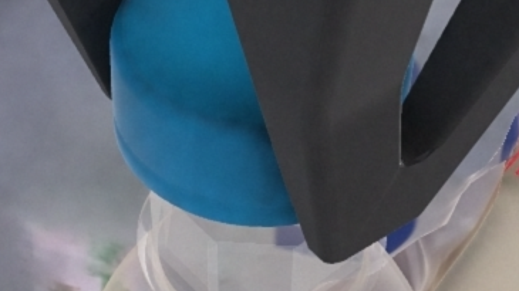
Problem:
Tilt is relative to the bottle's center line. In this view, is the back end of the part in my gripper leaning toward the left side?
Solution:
No
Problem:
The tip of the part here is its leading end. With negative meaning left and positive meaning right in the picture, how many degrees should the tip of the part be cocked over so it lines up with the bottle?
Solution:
2°
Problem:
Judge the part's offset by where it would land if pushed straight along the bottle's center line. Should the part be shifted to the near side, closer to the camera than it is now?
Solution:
Yes
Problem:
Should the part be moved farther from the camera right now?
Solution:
No
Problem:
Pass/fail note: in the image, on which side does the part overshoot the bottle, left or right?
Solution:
Left
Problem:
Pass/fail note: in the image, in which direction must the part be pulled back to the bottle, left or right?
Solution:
Right
